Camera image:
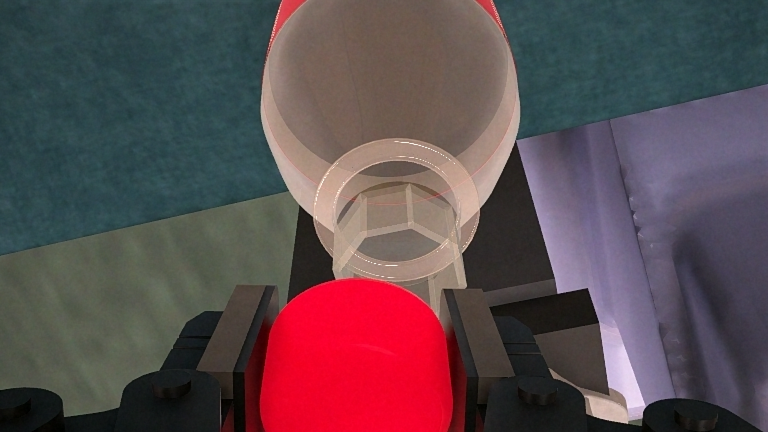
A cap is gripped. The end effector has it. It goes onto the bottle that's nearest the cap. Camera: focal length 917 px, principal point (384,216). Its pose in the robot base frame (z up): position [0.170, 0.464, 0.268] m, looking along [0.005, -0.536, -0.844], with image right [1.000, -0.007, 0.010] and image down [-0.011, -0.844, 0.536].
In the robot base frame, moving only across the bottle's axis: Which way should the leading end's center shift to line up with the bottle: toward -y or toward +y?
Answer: +y

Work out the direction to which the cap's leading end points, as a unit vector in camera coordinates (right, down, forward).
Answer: [-0.01, -0.55, 0.84]

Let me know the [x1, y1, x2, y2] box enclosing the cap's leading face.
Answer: [269, 273, 445, 408]

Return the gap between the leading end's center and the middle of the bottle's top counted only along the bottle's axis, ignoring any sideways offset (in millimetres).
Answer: 14.6

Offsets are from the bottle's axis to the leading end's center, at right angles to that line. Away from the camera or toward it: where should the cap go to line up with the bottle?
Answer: Toward it

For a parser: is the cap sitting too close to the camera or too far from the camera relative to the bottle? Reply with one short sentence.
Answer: It is too far from the camera.

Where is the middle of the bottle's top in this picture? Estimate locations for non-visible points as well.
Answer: (400,277)

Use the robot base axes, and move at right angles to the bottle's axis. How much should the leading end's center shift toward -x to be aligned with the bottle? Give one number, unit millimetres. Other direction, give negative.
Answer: -7.4

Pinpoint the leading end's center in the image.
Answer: (357,344)

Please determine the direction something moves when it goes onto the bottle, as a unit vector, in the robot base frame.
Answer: [0.00, 0.00, -1.00]

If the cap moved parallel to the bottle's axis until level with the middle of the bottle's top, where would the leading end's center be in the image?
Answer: (358,291)

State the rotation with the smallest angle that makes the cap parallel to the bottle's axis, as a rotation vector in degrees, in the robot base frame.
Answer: [-1, 0, 0]

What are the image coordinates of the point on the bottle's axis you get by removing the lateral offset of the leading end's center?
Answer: (402,330)

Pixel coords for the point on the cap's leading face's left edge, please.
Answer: (269,345)

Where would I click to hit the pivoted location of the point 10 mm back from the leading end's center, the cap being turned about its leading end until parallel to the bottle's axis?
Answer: (356,386)

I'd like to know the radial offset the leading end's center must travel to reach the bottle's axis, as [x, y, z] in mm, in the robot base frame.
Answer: [7.4, 2.8, 0.0]
